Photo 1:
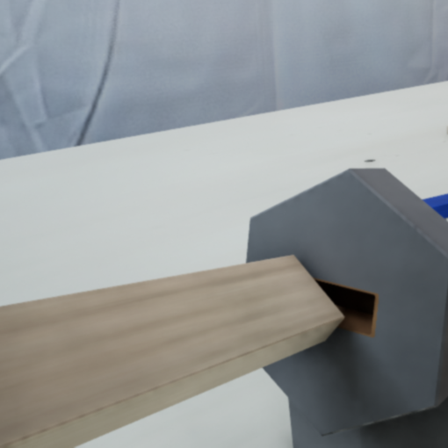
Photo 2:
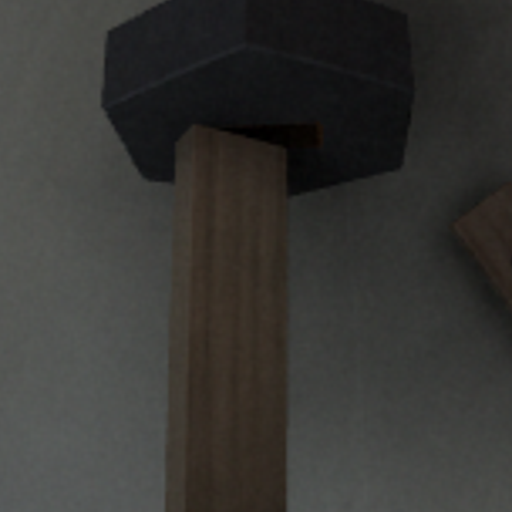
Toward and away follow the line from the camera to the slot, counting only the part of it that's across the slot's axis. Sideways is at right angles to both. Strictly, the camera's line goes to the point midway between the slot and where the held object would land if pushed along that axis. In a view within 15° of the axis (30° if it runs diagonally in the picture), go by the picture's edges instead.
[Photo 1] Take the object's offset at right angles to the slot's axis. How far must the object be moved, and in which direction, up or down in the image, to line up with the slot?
3.2 mm down
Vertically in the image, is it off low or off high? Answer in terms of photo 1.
High
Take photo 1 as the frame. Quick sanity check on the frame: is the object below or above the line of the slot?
Above
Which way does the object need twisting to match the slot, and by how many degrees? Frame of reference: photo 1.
Counterclockwise, 35°
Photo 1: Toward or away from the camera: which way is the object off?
Away from the camera
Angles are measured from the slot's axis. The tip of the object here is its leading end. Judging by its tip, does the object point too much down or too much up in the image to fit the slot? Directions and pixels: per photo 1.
down
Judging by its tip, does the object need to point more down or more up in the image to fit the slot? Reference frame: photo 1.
up
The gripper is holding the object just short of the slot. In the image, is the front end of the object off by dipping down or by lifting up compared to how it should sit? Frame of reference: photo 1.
down
